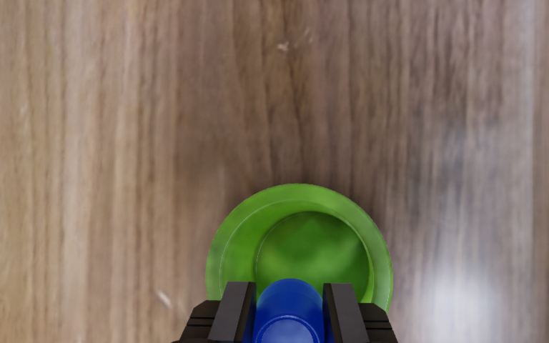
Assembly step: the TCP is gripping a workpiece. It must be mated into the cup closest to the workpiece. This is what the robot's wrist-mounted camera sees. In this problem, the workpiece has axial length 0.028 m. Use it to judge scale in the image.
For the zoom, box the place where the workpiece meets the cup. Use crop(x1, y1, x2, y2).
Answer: crop(120, 3, 460, 343)
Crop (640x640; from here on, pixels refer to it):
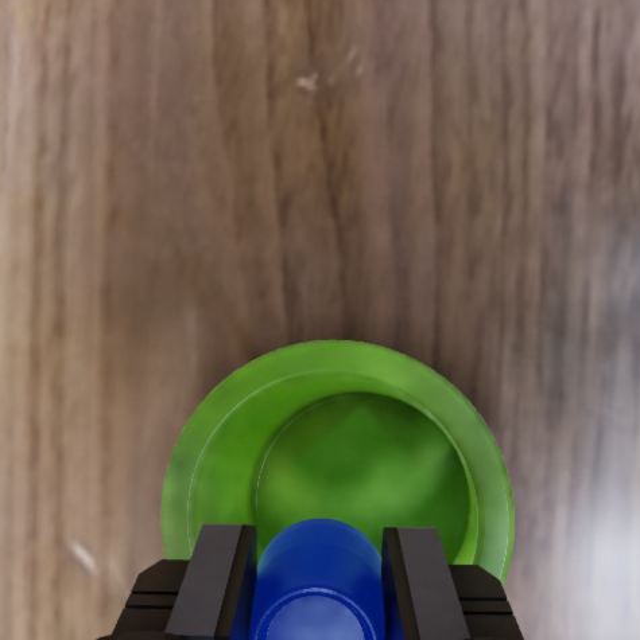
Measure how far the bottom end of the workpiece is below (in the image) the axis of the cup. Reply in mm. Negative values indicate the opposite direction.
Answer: +8.7
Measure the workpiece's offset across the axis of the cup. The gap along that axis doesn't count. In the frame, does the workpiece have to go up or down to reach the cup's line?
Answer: It has to go up in the frame.
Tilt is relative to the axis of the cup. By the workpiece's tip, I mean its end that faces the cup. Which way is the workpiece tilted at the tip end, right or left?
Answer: Left
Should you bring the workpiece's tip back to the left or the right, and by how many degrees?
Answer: The right, 7°
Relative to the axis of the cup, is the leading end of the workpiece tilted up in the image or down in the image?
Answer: Up
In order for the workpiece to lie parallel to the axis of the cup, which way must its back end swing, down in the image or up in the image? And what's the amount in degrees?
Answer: 8 deg up
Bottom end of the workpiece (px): (321, 581)
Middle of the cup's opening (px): (332, 518)
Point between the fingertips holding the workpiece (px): (317, 619)
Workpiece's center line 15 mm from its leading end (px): (318, 615)
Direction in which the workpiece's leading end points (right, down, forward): [0.05, -0.07, 1.00]
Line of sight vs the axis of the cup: 10 deg
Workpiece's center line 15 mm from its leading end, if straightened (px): (303, 598)
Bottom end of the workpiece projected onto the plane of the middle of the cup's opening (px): (324, 579)
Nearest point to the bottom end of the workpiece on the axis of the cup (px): (329, 520)
